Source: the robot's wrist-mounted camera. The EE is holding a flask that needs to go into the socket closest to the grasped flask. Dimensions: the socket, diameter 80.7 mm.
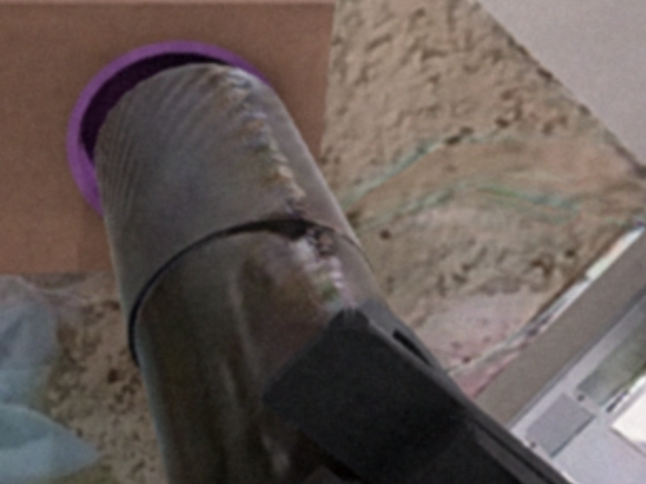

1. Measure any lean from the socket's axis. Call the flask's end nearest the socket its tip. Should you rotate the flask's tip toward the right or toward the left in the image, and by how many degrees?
Toward the right, 6°
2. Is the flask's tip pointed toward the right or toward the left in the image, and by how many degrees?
Toward the left, 6°
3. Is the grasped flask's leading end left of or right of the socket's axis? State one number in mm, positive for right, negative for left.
6.0
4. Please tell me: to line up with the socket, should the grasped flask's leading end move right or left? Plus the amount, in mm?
Left, 6.0 mm
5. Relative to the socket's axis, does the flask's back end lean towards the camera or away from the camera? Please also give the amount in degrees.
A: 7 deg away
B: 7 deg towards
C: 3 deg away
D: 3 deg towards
A
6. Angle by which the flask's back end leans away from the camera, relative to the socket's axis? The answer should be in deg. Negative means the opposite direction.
7
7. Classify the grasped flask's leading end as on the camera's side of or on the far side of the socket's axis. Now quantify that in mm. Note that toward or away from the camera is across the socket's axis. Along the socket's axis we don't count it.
Camera's side, 0.1 mm
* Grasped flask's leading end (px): (195, 155)
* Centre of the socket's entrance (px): (179, 148)
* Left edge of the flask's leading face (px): (96, 175)
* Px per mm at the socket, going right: 2.5
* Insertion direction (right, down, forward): [-0.12, -0.52, 0.85]
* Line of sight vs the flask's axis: 34 deg
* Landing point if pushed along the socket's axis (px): (194, 146)
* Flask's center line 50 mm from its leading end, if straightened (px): (206, 221)
